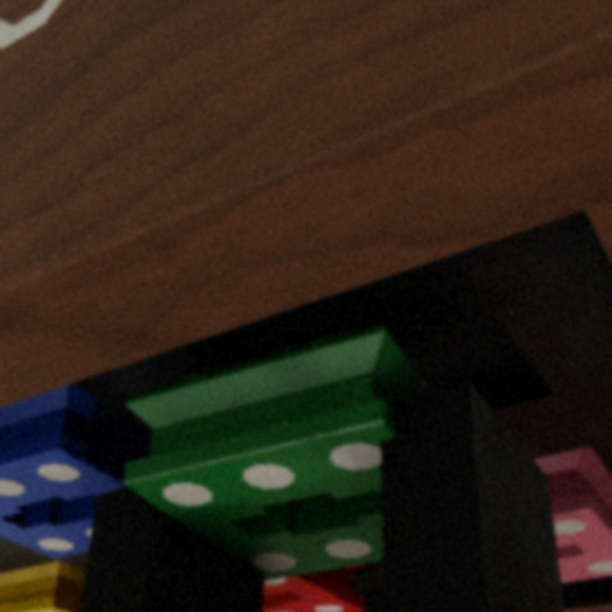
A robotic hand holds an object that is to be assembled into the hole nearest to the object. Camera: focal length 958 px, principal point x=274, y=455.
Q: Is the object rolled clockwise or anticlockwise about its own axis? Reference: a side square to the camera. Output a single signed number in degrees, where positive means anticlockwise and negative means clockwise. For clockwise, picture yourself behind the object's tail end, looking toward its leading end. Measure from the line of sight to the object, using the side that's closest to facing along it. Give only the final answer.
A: 27

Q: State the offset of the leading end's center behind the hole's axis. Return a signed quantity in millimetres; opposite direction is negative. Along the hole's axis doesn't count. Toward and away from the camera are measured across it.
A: 0.3

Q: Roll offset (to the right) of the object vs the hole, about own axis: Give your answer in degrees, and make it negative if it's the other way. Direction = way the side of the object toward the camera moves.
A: 4

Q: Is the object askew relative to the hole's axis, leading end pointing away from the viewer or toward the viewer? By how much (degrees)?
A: away, 4 degrees

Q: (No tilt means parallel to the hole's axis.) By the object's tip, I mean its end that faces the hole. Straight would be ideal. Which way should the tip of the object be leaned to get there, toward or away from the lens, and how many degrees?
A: Toward the lens, 4°

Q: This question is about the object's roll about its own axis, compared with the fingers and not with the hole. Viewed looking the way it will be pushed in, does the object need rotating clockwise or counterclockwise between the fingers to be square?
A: counterclockwise

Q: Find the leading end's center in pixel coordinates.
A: x=313, y=414

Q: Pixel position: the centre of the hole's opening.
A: x=372, y=369

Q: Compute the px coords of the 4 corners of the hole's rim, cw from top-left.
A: x=173, y=342, x=446, y=249, x=556, y=394, x=320, y=452

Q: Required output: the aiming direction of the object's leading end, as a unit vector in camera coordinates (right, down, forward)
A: [0.04, -0.87, 0.49]

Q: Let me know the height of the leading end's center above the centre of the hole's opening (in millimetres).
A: 4.8 mm

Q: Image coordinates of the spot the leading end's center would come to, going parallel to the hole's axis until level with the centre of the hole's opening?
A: x=313, y=372
